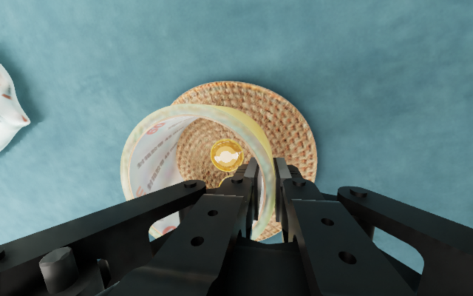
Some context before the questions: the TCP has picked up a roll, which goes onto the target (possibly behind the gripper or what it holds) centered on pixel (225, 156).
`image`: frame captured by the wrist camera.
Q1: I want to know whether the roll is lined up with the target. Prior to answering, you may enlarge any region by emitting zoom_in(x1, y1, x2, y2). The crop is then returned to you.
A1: zoom_in(150, 90, 330, 270)
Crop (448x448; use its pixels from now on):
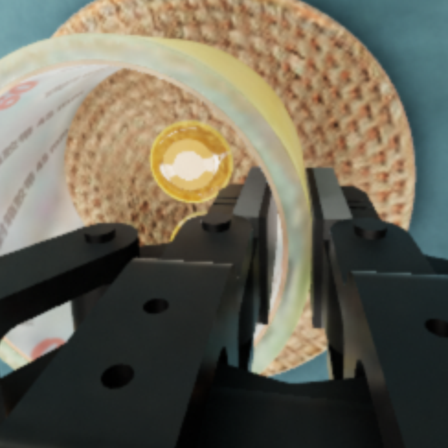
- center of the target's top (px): (188, 165)
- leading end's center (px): (170, 174)
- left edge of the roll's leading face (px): (49, 168)
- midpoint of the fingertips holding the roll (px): (291, 212)
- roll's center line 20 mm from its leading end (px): (151, 194)
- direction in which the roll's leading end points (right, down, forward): [0.17, -0.22, 0.96]
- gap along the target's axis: 0.0061 m
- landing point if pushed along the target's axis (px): (174, 169)
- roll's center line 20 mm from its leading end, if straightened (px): (151, 194)

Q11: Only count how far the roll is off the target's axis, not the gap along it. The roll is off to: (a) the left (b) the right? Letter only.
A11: a

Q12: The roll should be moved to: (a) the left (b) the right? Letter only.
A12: b

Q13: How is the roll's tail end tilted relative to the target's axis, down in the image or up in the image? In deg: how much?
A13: 0 degrees

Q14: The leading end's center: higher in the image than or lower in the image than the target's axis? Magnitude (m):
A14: 0.0019 m lower

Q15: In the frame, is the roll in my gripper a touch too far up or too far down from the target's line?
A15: down
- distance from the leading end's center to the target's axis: 0.0054 m
